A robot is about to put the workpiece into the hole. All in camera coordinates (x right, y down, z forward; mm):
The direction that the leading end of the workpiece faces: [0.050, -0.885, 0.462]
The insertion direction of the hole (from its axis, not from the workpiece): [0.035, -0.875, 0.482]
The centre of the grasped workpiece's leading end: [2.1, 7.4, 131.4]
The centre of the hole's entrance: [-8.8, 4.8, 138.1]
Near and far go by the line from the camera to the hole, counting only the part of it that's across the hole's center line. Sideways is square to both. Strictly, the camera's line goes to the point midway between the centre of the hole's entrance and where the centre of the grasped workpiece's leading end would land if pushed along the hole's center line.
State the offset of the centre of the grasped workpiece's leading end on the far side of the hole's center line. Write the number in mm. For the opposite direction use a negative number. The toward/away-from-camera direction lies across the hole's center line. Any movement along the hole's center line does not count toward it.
-5.1
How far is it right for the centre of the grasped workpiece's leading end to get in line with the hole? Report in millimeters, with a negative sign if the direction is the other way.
-10.8
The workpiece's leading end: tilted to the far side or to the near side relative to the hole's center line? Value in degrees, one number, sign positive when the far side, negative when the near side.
-1
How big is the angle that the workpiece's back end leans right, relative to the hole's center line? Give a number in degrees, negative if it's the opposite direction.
-1
